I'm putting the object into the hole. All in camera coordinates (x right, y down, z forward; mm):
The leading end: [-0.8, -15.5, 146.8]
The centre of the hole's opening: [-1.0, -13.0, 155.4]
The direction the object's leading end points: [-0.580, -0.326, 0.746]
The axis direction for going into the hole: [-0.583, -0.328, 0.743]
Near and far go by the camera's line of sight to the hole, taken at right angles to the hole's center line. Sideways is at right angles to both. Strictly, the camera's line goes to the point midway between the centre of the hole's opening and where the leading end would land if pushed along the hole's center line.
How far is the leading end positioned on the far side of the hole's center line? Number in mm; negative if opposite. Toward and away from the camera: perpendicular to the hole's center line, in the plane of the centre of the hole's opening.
-6.2
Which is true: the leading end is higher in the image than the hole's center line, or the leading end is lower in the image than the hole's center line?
Higher
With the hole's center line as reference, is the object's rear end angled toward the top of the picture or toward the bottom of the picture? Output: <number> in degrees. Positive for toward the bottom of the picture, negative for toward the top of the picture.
0
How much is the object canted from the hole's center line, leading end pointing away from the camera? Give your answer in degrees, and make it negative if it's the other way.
0
